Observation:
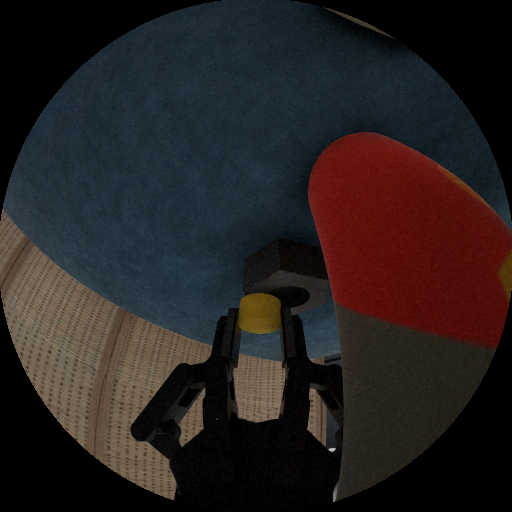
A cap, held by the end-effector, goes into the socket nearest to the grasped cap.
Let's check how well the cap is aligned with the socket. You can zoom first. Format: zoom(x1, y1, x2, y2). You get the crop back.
zoom(150, 220, 330, 400)
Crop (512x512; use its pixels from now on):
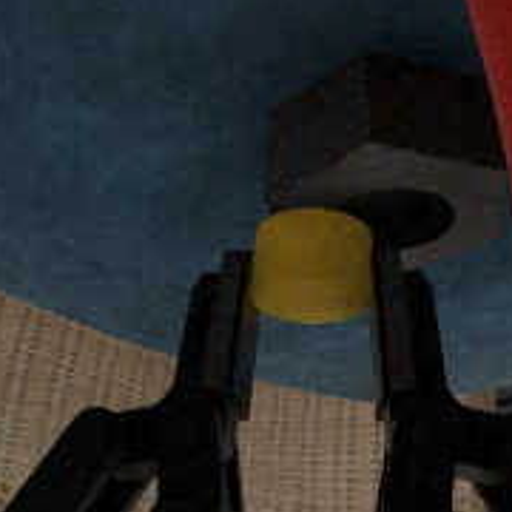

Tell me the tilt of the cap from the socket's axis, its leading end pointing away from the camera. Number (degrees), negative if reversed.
1.3

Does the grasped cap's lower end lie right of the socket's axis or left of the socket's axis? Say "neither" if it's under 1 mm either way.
Left

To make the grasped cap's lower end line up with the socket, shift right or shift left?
Right

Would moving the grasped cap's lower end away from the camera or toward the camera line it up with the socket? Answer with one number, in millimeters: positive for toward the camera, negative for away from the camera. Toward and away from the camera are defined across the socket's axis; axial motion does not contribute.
5

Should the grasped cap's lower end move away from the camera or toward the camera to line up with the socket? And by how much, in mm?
5 mm toward

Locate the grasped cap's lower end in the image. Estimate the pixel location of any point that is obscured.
[314, 237]

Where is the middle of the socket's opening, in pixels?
[392, 222]

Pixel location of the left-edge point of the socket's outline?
[328, 224]

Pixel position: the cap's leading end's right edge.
[372, 236]

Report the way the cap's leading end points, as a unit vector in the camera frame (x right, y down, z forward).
[0.05, -0.72, 0.69]

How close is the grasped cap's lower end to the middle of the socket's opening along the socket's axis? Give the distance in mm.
1 mm

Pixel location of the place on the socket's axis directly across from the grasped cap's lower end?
[392, 226]

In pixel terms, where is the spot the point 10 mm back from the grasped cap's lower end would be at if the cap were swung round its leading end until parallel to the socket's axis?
[312, 273]

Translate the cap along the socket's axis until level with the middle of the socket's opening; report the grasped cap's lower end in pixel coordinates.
[314, 234]
